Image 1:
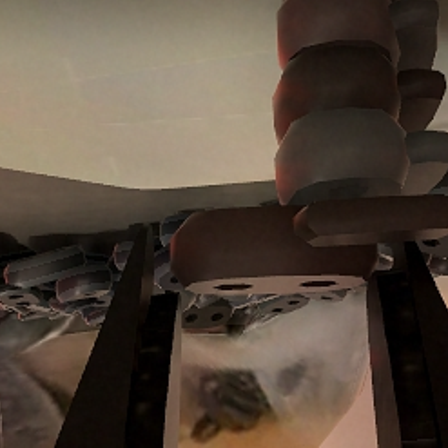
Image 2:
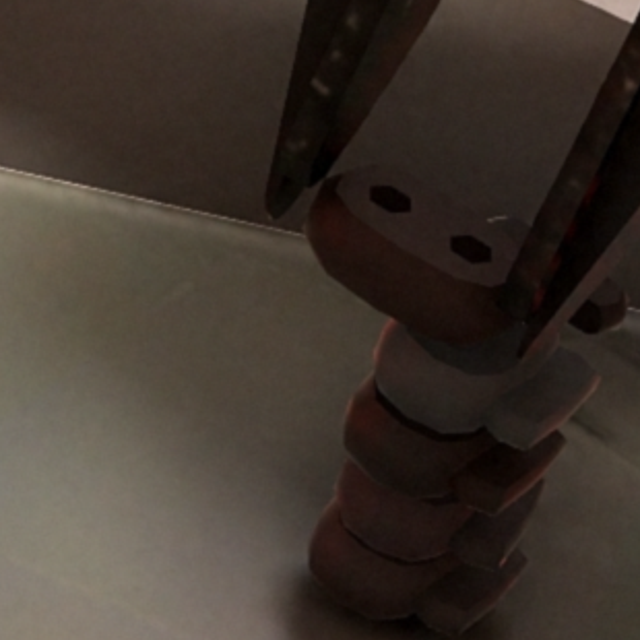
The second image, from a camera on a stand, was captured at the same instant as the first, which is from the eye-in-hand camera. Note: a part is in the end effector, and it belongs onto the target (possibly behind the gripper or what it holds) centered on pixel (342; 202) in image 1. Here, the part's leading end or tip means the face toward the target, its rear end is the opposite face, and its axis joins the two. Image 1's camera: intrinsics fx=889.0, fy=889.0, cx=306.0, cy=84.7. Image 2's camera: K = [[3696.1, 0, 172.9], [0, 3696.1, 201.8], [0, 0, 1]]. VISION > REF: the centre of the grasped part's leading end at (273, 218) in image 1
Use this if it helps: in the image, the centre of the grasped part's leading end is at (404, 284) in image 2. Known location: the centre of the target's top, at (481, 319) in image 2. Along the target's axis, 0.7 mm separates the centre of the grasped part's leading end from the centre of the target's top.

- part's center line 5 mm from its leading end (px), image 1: (275, 264)
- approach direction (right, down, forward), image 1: [-0.07, -0.93, 0.36]
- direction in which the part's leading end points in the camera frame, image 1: [-0.05, -0.93, 0.36]
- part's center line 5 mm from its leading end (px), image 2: (422, 242)
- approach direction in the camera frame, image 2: [-0.32, 0.77, 0.55]
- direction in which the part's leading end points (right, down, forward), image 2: [-0.30, 0.78, 0.55]
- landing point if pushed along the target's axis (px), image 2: (402, 289)
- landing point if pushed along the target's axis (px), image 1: (273, 212)
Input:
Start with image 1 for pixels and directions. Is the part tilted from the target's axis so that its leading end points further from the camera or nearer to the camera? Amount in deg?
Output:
0.1 degrees nearer
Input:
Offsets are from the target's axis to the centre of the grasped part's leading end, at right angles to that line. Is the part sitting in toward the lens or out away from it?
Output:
out
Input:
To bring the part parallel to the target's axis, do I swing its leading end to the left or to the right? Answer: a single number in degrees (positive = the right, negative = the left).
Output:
-1.5
